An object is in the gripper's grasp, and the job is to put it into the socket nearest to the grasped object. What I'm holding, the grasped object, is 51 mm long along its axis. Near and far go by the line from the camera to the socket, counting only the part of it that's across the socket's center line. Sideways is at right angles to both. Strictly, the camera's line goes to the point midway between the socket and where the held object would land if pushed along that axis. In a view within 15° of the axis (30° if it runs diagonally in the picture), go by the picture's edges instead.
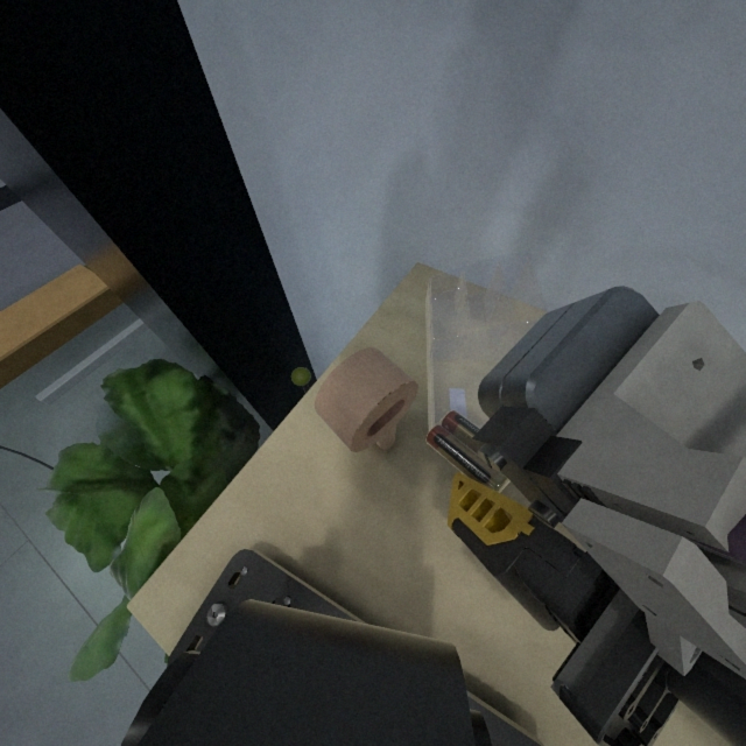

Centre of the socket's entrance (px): (386, 418)
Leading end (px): (439, 424)
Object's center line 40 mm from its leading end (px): (493, 466)
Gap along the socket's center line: 25.1 mm
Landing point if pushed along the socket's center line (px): (410, 399)
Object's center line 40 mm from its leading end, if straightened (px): (491, 470)

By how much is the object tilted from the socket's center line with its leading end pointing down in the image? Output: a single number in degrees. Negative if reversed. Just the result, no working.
3

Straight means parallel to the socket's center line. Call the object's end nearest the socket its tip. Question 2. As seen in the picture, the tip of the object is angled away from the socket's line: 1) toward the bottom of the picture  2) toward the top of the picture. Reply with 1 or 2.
1

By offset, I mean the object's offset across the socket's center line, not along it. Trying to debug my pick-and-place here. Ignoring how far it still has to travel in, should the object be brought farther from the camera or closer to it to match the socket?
Closer

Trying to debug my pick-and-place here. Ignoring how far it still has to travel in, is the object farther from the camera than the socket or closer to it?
Farther

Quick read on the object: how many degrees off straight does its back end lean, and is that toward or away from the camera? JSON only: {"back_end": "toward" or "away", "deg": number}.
{"back_end": "toward", "deg": 13}

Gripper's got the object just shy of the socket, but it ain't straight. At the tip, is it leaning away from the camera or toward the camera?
Away
